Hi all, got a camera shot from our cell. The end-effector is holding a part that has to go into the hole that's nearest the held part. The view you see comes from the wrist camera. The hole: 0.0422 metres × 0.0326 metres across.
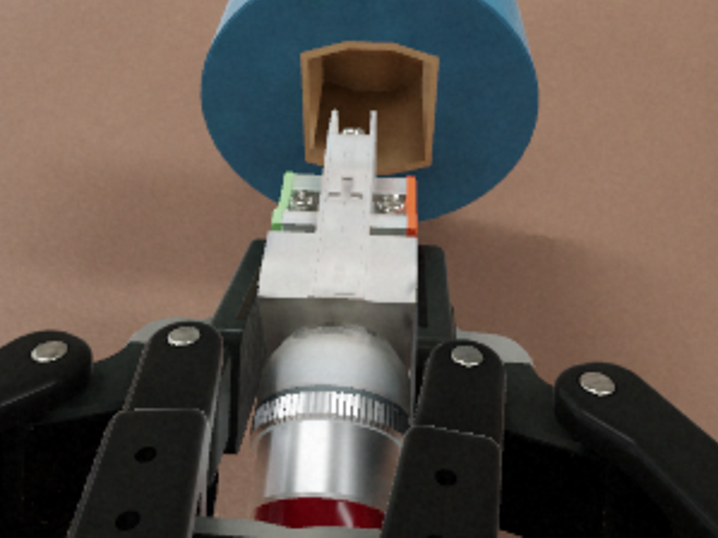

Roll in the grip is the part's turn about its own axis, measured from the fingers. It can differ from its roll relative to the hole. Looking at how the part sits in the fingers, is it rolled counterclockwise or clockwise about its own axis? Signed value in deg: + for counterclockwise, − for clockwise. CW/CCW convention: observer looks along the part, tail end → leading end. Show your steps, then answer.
Across its leading end, its midline runs from (334, 152) to (375, 154)
Square in the fingers, that would run from (334, 152) to (375, 154)
So it's rolled about 0°
So: 0
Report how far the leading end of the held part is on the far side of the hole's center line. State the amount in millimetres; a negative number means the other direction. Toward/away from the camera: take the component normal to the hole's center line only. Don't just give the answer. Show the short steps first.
Leading end at (355, 153), hole at (368, 111)
Gap along the axis ≈ 16.5 mm
Pushed straight in, it lands at (358, 110)
Its miss has a component of 1.2 px closer to the camera
Scale that way ≈ 2.81 px/mm
Offset = 1.2 / 2.81 = 0.4 mm
So: -0.4
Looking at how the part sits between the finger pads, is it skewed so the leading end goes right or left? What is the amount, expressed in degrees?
Left, 1°
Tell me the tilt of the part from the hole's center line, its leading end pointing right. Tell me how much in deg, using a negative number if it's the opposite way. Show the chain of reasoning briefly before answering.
Leading end at (355, 153)
50 mm back along its center line: (338, 357)
If it were straight, that would be at (340, 341)
The difference has a component of 1.6 px left
At about 5.14 px/mm, that's 1.6 / 5.14 = 0.3 mm
Its tail end leans asin(0.3 / 50) = 0° that way
So: 0
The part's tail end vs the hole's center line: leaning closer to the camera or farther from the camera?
Farther
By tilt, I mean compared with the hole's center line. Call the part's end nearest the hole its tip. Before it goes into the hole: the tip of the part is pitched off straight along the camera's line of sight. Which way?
Toward the lens
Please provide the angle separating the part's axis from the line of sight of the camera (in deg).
51°
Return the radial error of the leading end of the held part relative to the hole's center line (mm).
2.8 mm
